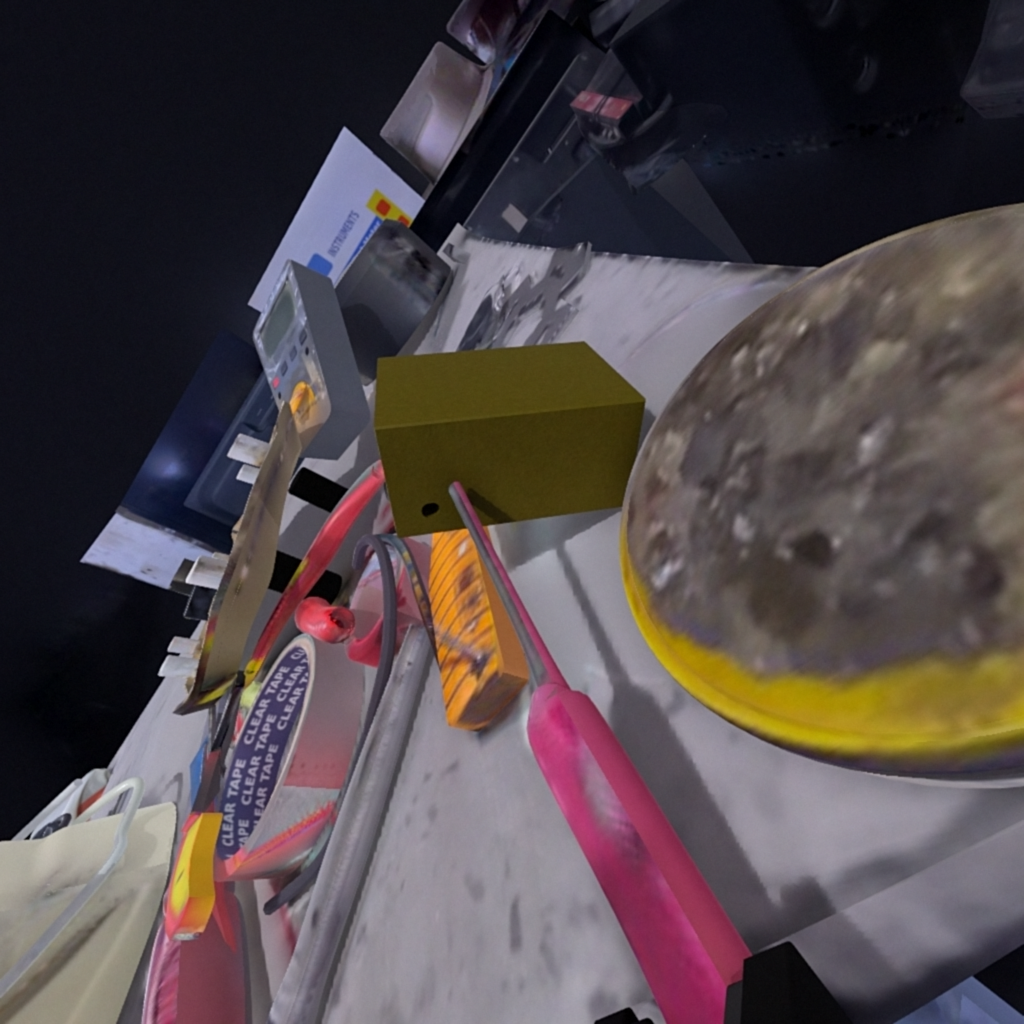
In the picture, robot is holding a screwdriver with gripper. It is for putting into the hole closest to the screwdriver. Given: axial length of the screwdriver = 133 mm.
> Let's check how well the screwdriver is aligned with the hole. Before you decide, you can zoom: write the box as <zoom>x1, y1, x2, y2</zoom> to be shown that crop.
<zoom>390, 400, 570, 580</zoom>
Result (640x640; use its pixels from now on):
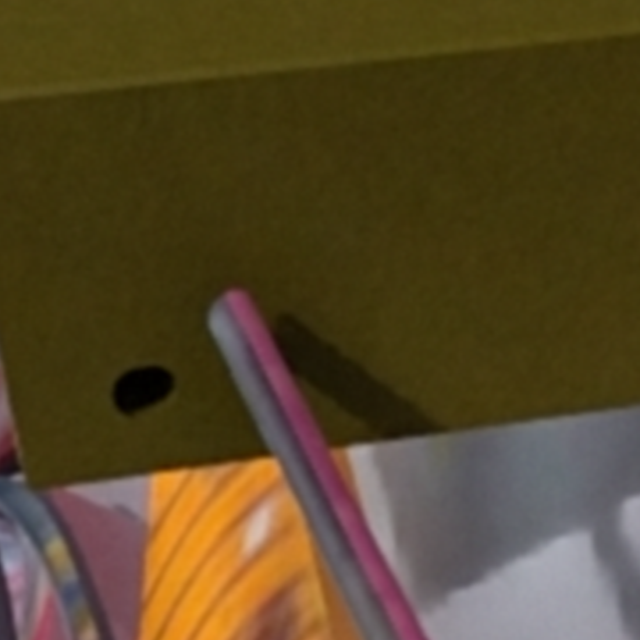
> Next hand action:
Swing the screwdriver's tail end 14° left and 13° toward the camera, pivoting on its leading end. Move the screwdriver 7 mm left and 8 mm away from the camera. Then slide it straight in.
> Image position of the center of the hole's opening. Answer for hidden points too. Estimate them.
(145, 392)
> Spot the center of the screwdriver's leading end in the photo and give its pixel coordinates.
(228, 310)
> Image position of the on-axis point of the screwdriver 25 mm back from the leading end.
(368, 566)
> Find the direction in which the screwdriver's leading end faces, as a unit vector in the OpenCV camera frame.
[-0.43, -0.69, 0.57]
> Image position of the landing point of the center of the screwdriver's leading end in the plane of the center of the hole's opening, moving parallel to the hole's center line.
(226, 297)
